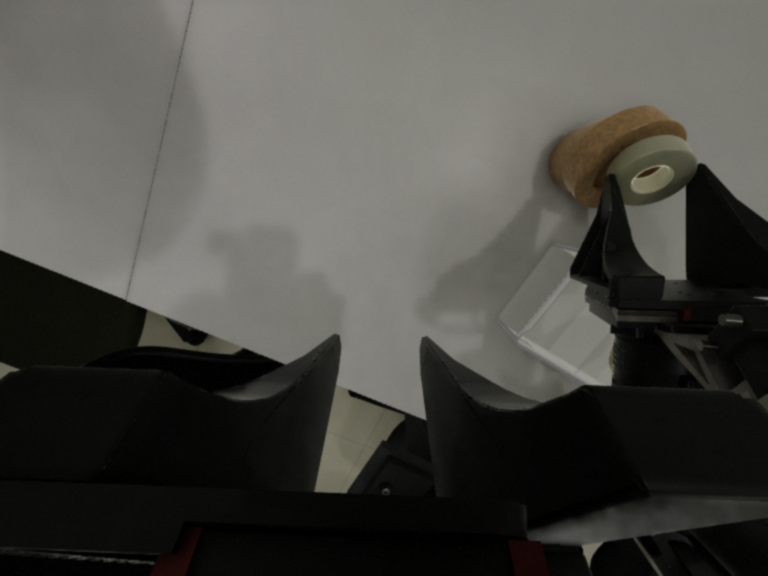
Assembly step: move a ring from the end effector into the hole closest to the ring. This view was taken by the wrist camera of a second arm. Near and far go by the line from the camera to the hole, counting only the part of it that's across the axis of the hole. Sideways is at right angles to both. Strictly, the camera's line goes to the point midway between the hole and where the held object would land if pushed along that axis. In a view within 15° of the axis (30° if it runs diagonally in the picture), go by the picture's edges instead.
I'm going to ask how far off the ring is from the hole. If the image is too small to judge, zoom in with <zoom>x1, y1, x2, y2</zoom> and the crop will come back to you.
<zoom>550, 50, 710, 210</zoom>
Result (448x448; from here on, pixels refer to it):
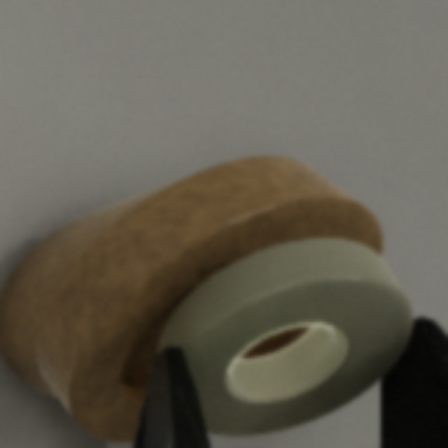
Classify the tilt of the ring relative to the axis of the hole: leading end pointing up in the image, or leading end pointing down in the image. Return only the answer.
up
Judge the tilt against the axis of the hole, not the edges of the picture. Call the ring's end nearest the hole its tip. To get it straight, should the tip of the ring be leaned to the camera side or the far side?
Lean it 14° to the camera side.
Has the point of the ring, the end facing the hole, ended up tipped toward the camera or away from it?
Away from it
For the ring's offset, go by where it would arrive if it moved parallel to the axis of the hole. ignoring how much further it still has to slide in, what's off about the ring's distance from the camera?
it's too close
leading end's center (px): [266, 323]
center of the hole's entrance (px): [216, 337]
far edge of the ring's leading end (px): [308, 374]
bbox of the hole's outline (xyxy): [121, 252, 320, 408]
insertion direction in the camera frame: [-0.09, -0.81, 0.58]
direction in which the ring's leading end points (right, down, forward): [0.21, -0.82, 0.54]
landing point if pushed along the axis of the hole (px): [239, 298]
